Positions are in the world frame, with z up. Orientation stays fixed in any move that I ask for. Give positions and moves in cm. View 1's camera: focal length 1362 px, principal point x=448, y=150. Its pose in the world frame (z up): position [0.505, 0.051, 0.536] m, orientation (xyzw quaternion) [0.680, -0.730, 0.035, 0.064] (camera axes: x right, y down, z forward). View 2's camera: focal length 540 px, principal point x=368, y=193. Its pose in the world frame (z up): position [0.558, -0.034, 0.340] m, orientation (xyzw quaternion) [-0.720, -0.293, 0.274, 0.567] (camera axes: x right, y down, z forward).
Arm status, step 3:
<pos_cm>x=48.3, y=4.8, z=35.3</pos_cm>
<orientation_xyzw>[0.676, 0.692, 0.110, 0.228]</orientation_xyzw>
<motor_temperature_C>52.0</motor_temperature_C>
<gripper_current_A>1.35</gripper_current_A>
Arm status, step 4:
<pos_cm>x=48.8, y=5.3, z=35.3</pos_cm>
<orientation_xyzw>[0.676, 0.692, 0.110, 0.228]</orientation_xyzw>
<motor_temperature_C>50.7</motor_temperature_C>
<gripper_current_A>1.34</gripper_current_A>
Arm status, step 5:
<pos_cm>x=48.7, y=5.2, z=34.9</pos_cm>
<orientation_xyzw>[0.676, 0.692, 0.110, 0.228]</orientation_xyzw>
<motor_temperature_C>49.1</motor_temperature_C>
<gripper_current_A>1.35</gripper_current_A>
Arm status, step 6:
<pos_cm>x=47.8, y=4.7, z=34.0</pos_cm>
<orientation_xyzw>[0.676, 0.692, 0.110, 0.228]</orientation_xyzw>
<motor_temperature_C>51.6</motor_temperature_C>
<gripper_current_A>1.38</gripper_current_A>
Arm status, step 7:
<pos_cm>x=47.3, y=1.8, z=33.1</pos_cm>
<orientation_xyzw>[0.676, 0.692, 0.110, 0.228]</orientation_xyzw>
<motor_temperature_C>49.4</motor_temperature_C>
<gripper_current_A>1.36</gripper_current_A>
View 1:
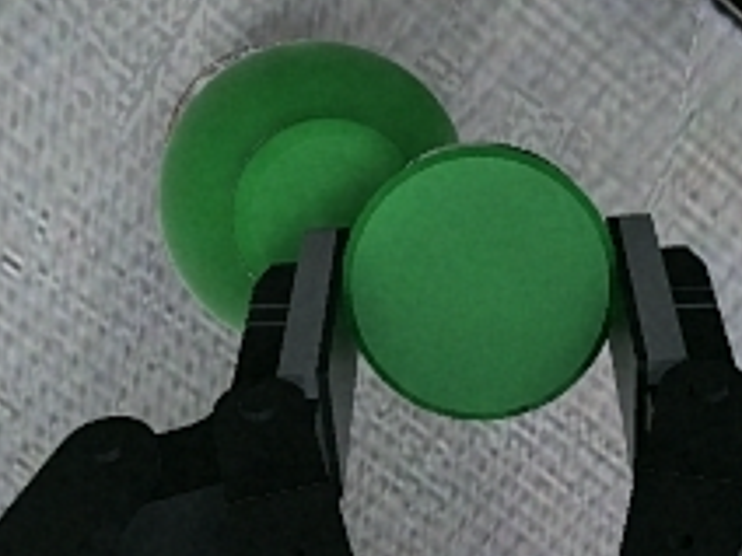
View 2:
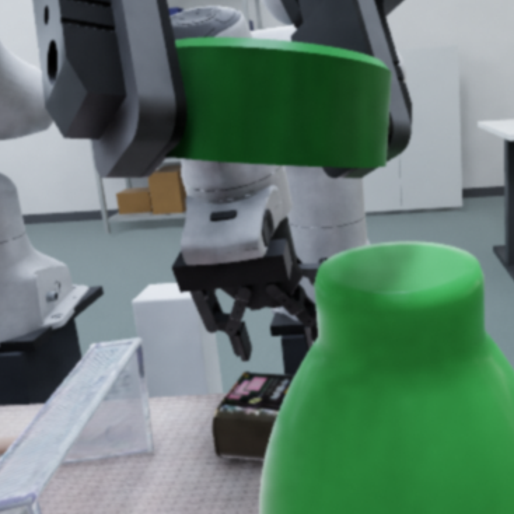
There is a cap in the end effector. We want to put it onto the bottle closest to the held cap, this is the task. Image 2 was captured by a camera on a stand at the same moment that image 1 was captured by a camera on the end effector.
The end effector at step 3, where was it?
x=48.3, y=4.8, z=35.3
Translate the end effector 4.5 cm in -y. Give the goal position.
x=47.3, y=-2.7, z=33.1
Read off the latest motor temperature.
49.4 C
